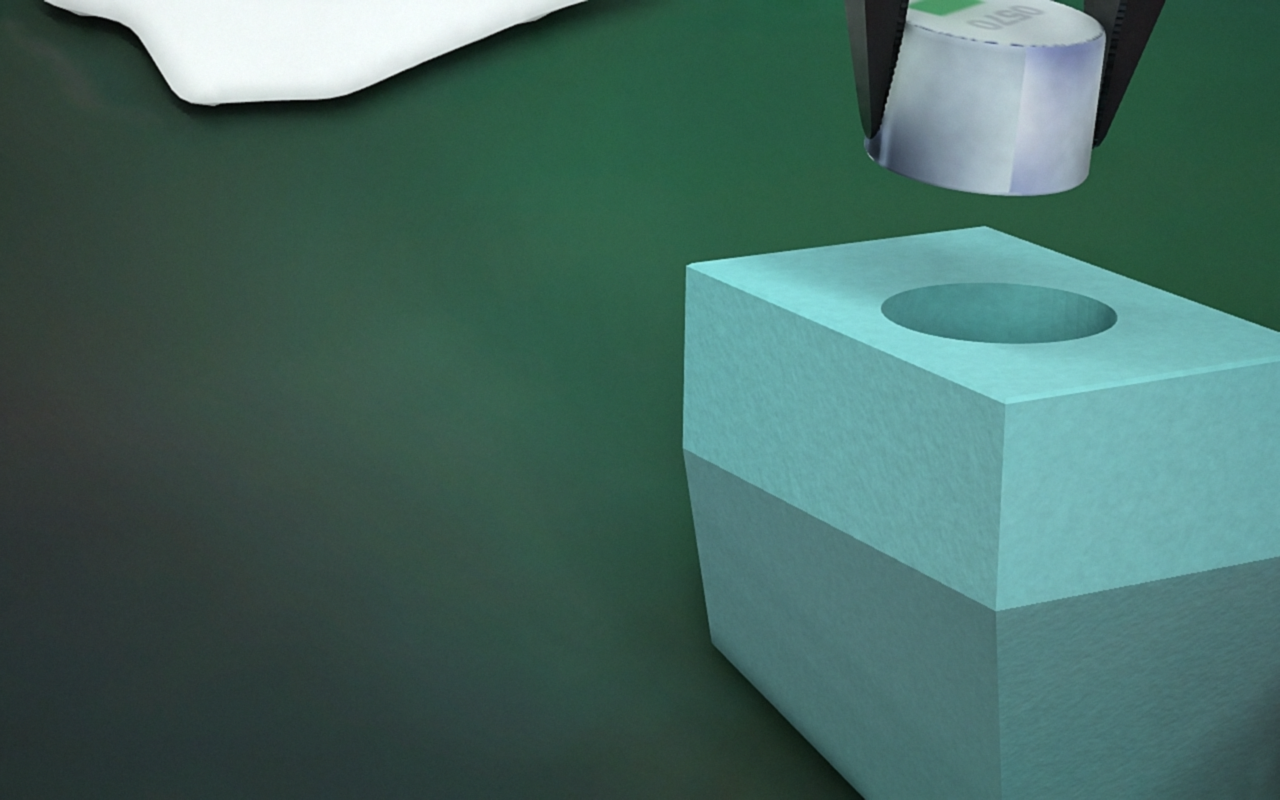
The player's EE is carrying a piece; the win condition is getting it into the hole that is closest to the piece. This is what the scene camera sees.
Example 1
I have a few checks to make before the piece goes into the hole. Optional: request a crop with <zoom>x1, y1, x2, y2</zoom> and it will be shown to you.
<zoom>660, 10, 1210, 560</zoom>
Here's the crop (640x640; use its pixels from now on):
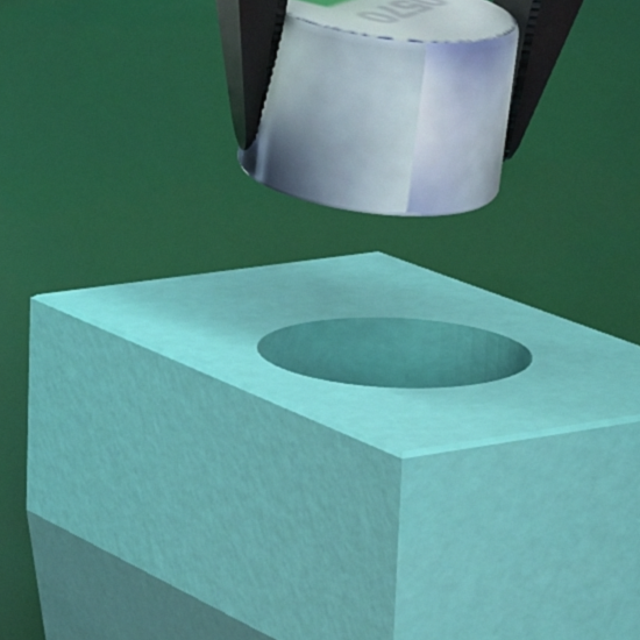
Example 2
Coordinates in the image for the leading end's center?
(367, 175)
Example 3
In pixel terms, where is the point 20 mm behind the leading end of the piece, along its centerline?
(389, 17)
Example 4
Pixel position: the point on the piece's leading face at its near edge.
(364, 213)
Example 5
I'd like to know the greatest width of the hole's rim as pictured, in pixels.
275 px
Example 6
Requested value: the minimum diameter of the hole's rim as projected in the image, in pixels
70 px
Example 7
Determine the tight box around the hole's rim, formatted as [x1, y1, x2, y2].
[257, 317, 532, 388]
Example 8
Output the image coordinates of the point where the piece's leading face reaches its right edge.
(498, 192)
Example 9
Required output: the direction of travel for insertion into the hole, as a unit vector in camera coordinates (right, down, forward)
[-0.01, 0.96, 0.28]
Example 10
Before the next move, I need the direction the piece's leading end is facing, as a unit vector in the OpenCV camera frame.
[-0.10, 0.93, 0.36]
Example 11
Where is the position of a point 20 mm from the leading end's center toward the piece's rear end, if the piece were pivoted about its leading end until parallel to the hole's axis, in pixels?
(374, 14)
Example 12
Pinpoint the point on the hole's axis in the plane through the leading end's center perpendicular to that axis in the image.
(403, 162)
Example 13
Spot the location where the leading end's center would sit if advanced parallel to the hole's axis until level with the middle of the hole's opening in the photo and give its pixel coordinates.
(359, 367)
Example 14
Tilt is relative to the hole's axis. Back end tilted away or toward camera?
toward
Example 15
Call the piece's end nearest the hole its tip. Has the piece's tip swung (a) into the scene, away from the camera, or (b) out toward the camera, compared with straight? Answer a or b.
a
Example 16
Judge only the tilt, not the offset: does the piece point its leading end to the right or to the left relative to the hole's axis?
Left
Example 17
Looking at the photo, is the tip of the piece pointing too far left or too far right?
It's pointing too far left.
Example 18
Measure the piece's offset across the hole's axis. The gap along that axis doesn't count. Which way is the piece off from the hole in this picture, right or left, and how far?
Left, 4 mm
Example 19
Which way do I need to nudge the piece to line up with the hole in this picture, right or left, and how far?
Right, 4 mm
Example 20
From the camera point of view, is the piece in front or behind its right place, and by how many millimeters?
In front, 8 mm
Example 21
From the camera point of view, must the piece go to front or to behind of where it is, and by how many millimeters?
To behind, 8 mm
